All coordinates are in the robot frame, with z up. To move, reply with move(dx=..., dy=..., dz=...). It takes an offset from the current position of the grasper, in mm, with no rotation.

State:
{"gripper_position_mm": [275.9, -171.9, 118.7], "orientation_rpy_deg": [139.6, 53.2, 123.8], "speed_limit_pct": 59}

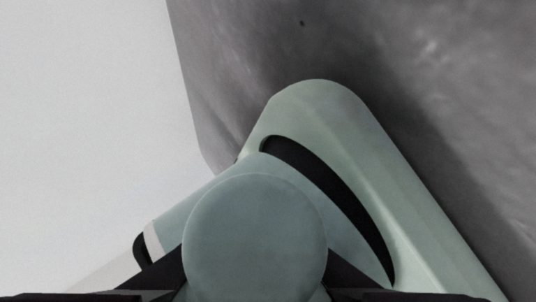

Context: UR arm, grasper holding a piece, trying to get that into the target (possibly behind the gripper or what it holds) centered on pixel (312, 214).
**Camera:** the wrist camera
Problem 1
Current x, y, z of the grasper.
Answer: [275.9, -171.9, 118.7]

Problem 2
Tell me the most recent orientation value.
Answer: [139.6, 53.2, 123.8]
